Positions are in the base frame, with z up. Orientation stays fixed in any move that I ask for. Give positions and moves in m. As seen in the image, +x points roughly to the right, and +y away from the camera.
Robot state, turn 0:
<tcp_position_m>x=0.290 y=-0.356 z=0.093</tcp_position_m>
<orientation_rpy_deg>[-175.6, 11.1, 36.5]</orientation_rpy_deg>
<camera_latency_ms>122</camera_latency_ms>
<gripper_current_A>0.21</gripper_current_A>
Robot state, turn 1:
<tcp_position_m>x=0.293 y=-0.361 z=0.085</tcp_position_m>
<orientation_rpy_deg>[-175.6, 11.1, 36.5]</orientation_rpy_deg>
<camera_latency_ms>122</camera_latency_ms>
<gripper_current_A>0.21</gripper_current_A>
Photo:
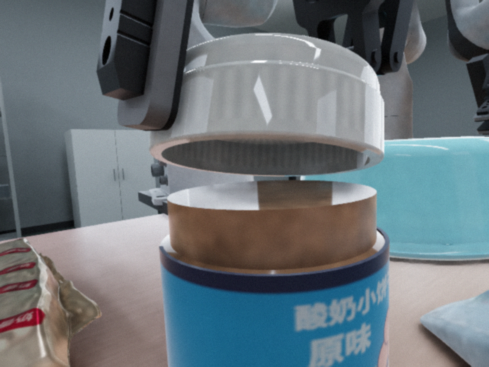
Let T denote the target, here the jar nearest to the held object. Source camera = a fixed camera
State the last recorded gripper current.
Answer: 0.21 A
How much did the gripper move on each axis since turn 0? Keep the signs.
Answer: x=0.003 y=-0.005 z=-0.008
